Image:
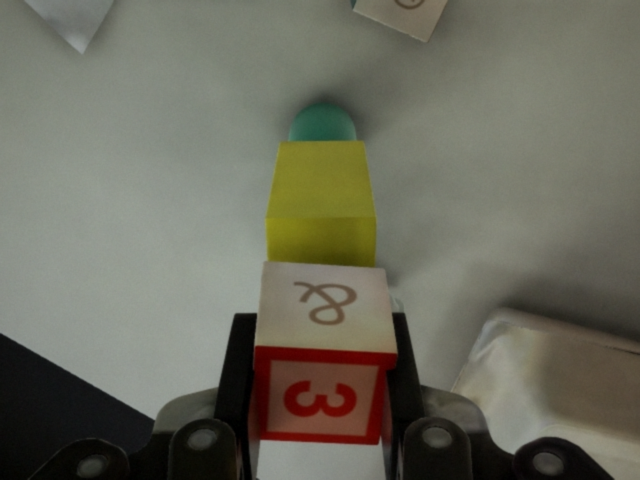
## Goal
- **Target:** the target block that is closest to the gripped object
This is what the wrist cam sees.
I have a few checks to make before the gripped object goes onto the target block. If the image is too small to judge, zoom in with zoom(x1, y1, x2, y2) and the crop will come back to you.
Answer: zoom(180, 170, 490, 480)
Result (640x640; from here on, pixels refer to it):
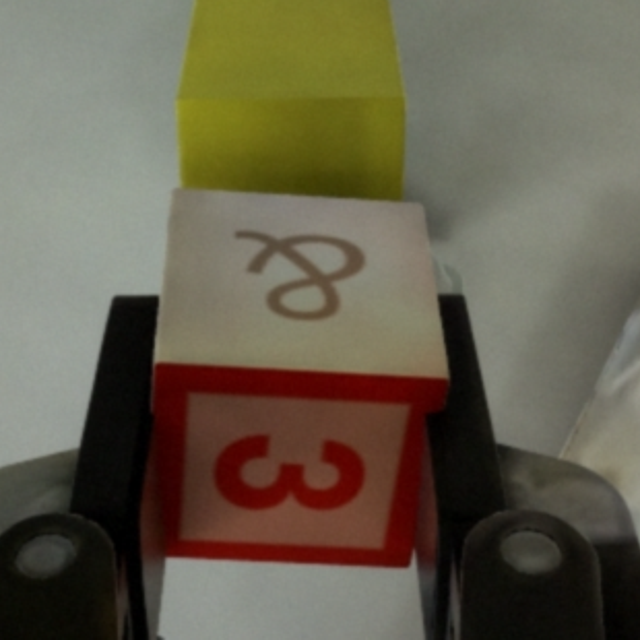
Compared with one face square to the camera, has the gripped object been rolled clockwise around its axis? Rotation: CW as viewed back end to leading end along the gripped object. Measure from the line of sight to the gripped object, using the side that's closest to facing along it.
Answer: yes
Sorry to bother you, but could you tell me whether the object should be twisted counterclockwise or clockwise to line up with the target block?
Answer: Counterclockwise
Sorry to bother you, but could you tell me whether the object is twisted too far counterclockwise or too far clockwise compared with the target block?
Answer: Clockwise
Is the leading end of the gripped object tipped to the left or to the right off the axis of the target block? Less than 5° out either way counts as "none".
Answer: none
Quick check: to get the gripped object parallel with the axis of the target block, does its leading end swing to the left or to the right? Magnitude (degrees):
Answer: 1° right
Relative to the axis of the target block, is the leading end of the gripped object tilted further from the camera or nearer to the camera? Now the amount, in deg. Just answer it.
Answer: 7° nearer
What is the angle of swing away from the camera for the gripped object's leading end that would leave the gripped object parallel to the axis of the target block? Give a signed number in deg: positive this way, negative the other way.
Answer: 7
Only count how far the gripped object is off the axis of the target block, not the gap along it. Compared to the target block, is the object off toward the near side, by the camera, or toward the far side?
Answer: Toward the far side, 7.7 mm.
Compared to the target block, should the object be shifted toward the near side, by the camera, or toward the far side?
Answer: Toward the near side, 7.7 mm.
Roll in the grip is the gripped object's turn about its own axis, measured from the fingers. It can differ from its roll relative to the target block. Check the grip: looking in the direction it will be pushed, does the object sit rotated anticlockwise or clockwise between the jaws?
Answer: It sits rotated clockwise between the jaws.
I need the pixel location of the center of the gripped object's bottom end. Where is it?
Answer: (287, 289)
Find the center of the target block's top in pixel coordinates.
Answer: (292, 199)
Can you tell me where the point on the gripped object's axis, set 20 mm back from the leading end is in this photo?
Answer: (289, 405)
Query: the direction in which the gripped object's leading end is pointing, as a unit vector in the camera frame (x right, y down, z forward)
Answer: [-0.01, -0.57, 0.82]
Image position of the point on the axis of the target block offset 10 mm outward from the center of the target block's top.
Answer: (291, 239)
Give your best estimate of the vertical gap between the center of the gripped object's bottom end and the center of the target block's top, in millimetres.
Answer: 9.2
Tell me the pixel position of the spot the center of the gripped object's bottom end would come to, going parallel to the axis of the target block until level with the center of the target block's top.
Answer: (287, 250)
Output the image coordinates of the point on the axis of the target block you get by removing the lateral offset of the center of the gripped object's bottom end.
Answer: (291, 236)
